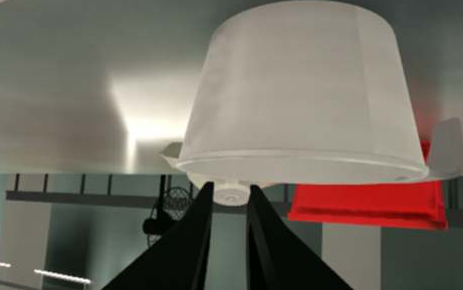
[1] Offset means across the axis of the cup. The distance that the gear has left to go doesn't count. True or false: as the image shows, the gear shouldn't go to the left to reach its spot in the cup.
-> True

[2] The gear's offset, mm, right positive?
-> -24.4 mm

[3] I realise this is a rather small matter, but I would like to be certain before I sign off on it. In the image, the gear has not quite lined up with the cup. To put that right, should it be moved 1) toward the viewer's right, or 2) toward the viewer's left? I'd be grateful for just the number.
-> 1

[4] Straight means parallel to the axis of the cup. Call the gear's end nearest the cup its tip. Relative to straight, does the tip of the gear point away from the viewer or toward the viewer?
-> away

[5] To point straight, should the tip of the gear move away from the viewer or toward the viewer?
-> toward
